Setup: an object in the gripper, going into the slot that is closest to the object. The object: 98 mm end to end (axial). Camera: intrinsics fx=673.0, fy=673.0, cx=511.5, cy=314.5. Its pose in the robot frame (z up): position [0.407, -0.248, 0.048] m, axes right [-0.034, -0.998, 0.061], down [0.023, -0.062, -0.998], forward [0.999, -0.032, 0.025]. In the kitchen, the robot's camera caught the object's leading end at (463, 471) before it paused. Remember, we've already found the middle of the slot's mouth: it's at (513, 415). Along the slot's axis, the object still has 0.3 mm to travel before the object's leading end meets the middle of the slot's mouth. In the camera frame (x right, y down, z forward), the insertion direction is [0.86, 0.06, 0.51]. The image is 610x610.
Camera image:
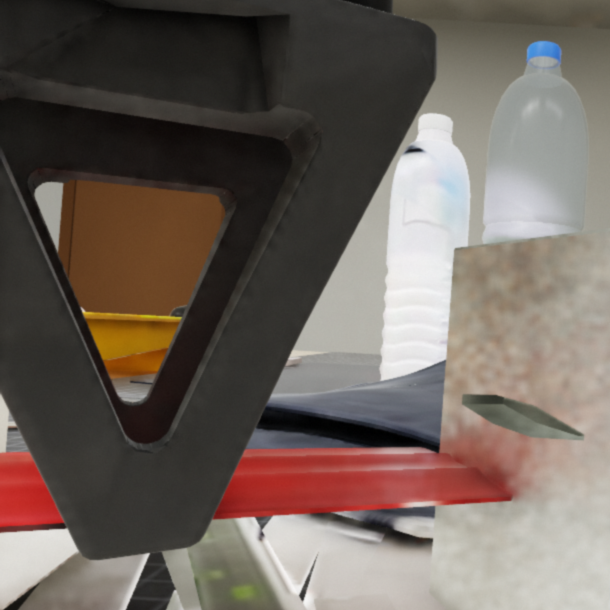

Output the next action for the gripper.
Shift the object 11 mm up in the image and 21 mm toward the camera. Then guide it straight in.
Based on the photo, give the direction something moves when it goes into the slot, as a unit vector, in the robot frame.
[0.48, -0.88, 0.00]
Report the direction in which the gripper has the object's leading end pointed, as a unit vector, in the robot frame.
[0.49, -0.87, -0.02]
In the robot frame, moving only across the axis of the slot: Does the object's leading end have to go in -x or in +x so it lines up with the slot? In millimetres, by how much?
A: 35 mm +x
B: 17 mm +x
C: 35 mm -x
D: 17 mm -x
D
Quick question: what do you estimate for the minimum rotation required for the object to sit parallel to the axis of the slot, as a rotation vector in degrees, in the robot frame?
[-1, -1, -1]
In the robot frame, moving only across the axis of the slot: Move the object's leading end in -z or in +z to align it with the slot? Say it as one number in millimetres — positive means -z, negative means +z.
-15
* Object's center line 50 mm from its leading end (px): (208, 480)
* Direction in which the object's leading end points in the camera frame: [0.85, 0.09, 0.51]
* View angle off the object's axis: 62.8 degrees
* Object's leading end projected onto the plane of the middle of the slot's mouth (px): (464, 471)
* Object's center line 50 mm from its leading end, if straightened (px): (207, 486)
